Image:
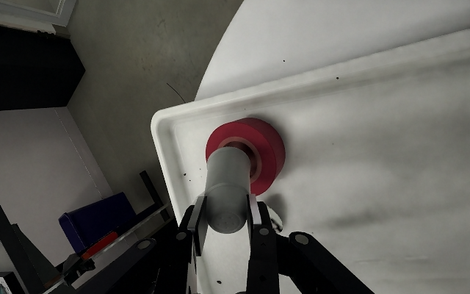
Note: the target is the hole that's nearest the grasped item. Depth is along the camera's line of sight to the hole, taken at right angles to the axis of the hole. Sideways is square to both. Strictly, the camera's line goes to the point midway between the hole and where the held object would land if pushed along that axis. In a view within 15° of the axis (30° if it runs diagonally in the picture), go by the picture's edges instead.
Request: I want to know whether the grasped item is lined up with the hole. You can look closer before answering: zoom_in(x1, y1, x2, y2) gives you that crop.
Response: zoom_in(130, 114, 310, 294)
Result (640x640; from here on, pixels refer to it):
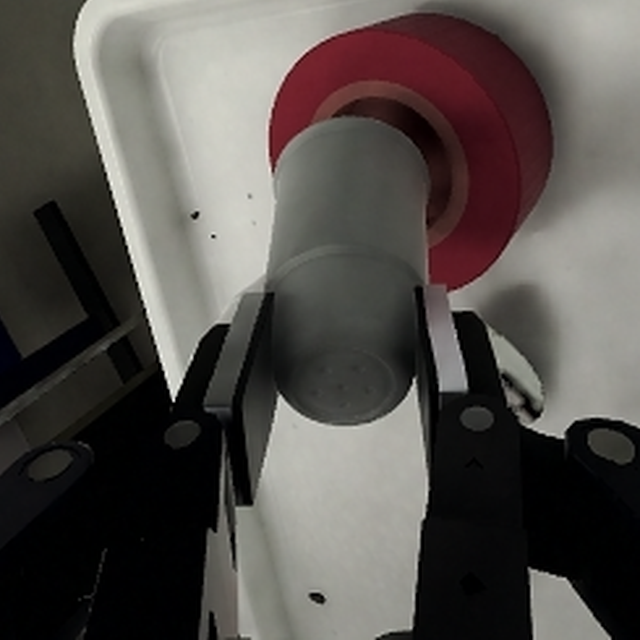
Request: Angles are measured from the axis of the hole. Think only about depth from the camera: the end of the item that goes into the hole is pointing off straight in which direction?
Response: Away from the camera
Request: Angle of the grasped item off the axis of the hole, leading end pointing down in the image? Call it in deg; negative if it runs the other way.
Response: -25
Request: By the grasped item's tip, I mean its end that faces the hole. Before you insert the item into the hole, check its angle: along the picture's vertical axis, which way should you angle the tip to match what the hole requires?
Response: Down
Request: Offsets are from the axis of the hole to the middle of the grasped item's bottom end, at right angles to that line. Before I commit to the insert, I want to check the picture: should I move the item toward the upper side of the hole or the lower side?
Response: Move it toward the lower side in the picture.
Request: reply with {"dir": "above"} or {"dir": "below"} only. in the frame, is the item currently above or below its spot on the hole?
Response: {"dir": "above"}
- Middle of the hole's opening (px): (382, 169)
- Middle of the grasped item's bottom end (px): (351, 184)
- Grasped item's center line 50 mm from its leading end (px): (346, 304)
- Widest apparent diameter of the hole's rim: 150 px
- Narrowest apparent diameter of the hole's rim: 124 px
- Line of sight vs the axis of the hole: 34 deg
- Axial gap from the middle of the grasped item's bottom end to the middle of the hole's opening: 15.7 mm
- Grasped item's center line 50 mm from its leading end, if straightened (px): (243, 259)
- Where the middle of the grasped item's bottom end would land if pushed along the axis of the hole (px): (376, 166)
